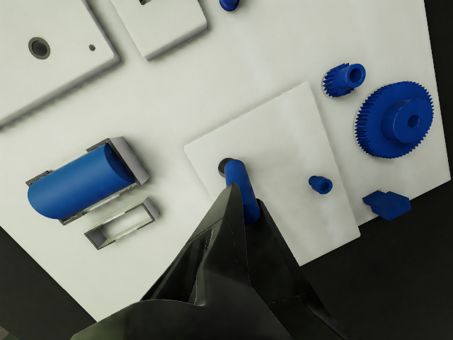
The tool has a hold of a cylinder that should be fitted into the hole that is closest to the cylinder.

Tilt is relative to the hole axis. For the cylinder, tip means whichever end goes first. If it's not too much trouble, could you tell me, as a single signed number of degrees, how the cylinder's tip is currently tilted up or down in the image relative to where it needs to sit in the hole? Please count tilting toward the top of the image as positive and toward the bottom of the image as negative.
+16°
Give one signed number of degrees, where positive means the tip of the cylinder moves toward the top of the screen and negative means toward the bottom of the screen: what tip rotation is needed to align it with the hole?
-16
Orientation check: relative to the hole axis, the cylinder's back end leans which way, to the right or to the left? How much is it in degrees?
left, 1 degree
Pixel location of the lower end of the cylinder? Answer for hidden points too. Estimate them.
(234, 168)
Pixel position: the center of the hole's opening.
(228, 168)
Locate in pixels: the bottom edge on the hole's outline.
(228, 178)
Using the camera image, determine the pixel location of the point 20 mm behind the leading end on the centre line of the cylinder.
(238, 183)
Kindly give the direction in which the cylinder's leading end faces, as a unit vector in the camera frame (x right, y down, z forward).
[-0.07, -0.50, 0.86]
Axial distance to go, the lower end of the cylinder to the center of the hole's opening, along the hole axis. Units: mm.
Can't tell exactly from nearly end-on: probably 1 to 15 mm. A side view would help.
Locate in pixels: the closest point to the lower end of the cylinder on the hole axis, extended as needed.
(229, 169)
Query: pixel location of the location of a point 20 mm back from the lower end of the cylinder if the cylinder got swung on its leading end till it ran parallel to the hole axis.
(239, 175)
